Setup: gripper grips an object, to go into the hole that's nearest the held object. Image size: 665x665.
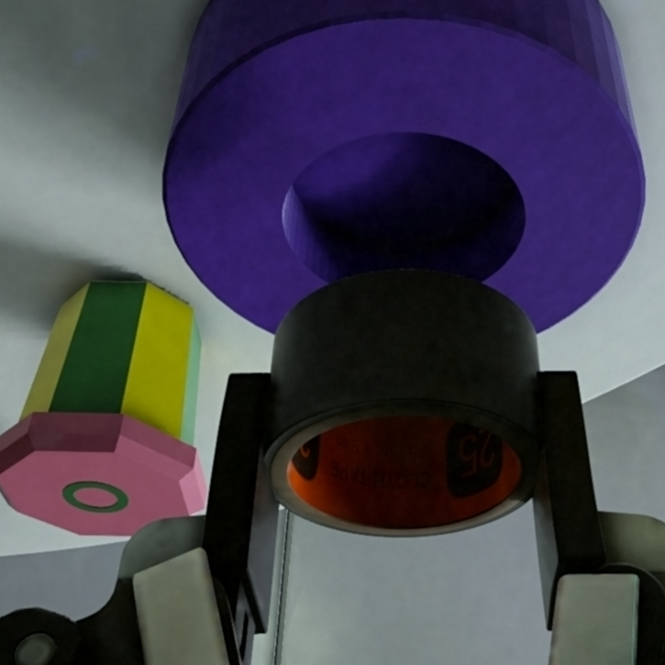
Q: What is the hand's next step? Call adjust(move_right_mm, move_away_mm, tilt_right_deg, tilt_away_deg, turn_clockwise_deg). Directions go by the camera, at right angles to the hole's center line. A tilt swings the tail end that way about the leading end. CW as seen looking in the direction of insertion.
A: adjust(-0.4, 0.2, -1, 0, 0)
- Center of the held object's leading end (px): (405, 352)
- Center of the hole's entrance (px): (404, 225)
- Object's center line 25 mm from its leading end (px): (406, 476)
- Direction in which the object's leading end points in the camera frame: [-0.01, -0.82, 0.57]
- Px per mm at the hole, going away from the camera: 3.6
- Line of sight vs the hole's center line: 45°
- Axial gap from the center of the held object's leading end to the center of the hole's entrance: 31.6 mm
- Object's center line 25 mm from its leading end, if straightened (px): (404, 475)
